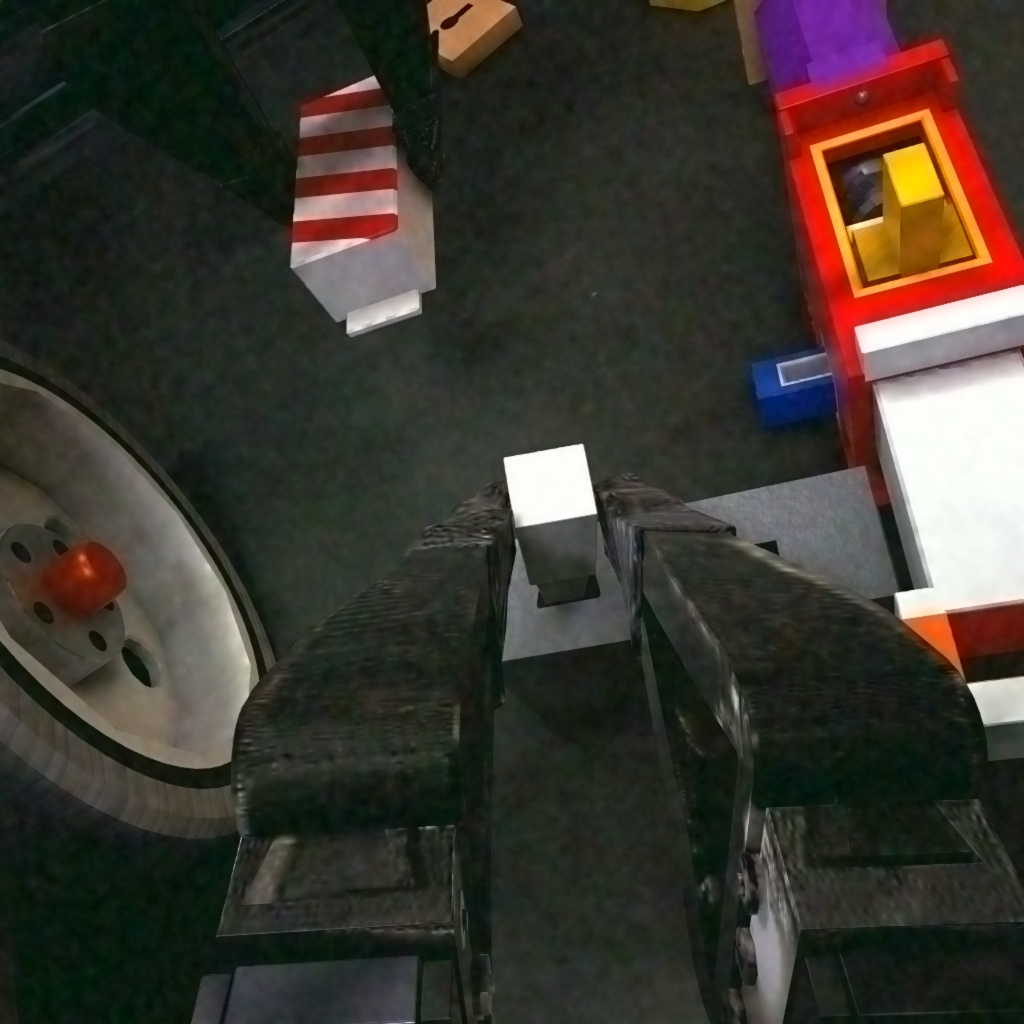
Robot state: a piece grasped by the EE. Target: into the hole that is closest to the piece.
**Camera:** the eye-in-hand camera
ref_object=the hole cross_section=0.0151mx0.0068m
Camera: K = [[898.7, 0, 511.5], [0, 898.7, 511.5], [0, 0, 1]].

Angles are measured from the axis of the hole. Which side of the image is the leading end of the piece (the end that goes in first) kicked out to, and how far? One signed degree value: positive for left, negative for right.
16°

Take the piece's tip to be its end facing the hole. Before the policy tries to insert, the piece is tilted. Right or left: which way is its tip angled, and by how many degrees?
Left, 16 degrees

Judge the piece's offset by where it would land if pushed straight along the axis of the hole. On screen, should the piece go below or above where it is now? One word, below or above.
above

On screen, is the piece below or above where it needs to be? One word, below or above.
below

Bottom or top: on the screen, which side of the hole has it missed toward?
bottom

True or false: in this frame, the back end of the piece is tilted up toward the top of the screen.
False

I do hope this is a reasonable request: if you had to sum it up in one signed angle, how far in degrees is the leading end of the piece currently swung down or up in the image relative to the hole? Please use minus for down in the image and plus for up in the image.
+11°

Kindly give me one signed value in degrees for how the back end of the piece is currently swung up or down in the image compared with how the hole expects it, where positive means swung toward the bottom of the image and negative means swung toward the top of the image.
+11°

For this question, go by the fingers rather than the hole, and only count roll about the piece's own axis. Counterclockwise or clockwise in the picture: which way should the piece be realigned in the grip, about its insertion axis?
clockwise

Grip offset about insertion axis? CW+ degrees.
-6°

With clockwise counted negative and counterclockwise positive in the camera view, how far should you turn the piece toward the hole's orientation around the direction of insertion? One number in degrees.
-5°

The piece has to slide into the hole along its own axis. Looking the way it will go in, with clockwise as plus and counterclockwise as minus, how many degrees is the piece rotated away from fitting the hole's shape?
-5°
